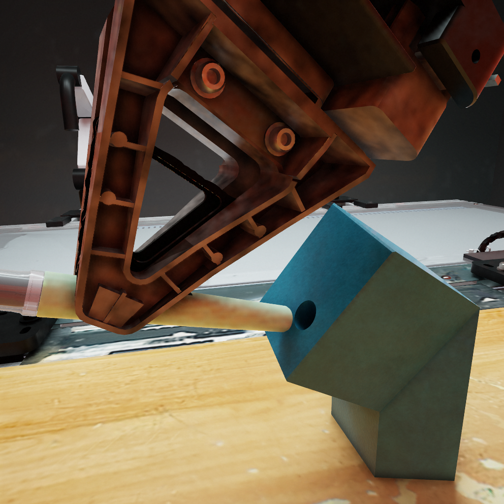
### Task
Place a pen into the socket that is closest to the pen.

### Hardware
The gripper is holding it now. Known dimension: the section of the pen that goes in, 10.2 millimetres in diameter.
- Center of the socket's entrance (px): [304, 315]
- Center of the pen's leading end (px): [285, 319]
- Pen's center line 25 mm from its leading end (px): [225, 312]
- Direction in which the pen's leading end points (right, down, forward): [0.84, 0.18, 0.51]
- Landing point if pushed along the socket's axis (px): [290, 321]
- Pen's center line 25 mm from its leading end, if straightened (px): [229, 294]
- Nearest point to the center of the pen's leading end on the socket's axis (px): [300, 313]

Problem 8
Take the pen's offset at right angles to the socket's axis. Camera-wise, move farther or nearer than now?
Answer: Nearer

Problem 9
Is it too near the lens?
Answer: No

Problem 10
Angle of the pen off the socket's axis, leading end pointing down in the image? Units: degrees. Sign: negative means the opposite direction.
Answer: -14

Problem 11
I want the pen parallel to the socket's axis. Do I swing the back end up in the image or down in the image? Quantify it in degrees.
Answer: Up, 14°

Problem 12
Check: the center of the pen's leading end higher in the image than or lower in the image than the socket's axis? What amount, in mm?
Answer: Lower, 4.1 mm

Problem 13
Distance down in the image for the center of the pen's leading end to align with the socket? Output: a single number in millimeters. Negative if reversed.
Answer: -4.1

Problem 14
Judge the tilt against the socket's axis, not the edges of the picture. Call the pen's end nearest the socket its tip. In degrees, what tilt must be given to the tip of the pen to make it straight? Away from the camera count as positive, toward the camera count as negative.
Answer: -2°

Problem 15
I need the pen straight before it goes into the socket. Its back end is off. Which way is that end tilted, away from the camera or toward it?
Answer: Toward the camera.
